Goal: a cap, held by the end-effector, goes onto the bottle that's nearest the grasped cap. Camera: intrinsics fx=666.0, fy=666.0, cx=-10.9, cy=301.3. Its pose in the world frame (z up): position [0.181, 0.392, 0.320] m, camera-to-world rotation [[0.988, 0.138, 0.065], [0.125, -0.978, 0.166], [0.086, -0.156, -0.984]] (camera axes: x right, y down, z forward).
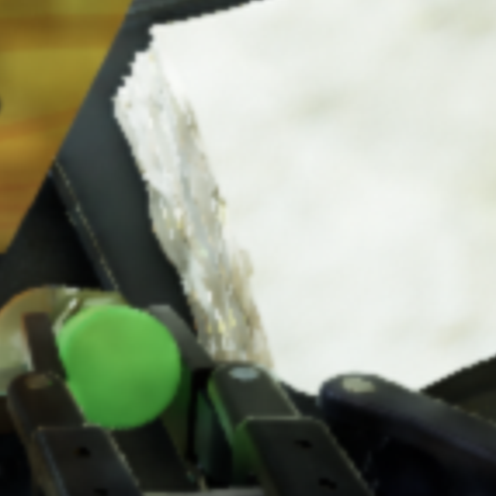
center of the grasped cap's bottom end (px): (107, 360)
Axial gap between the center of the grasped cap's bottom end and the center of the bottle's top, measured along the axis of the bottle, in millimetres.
Can't tell exactly from this far: probably 0 to 17 mm. A closer look would help.
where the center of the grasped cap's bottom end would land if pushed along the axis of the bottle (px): (103, 361)
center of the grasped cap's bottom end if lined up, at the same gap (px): (108, 331)
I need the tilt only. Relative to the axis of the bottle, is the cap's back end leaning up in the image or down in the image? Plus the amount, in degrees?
9° down
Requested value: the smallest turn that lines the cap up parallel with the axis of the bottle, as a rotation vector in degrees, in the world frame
[-12, 2, 0]
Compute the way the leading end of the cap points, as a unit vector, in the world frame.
[0.04, 0.20, -0.98]
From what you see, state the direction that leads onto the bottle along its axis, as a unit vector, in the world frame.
[0.00, 0.00, -1.00]
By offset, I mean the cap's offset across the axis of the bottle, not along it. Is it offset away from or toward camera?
Toward
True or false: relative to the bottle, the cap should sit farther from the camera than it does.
True
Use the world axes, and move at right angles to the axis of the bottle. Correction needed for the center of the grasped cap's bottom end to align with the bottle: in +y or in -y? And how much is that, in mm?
7 mm +y
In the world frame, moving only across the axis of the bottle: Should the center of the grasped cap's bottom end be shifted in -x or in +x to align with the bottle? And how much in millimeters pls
0 mm
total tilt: 12°
